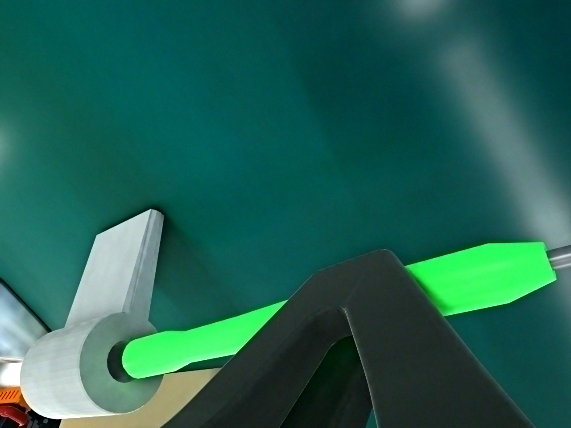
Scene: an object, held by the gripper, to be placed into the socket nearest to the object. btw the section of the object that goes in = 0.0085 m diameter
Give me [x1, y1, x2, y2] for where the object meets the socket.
[80, 258, 250, 428]
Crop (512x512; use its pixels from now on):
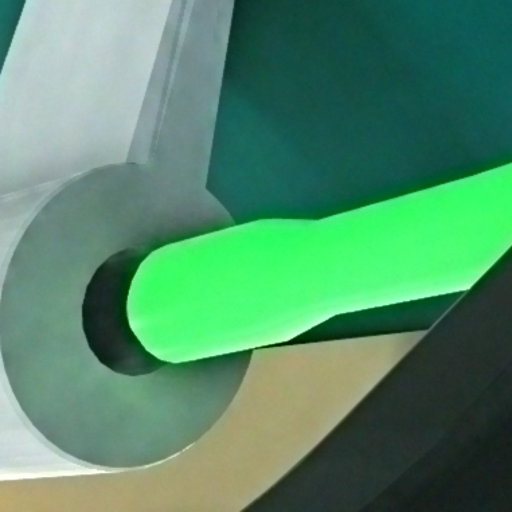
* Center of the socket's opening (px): (138, 310)
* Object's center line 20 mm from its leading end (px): (340, 263)
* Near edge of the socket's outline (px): (81, 320)
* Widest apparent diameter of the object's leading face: 96 px
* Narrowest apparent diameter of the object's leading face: 77 px
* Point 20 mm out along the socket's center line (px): (306, 279)
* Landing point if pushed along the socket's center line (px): (144, 309)
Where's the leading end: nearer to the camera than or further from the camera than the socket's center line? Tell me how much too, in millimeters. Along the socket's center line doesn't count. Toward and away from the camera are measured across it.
Further, 0.5 mm
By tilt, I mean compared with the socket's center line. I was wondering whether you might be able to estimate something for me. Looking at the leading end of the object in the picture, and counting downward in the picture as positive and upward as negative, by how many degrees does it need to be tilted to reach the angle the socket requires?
-2°
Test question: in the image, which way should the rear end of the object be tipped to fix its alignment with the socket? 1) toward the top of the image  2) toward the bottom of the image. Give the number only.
2
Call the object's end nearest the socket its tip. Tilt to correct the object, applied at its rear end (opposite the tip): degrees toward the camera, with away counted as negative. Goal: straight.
4°
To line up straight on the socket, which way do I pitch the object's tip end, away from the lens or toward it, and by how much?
Away from the lens, 4°
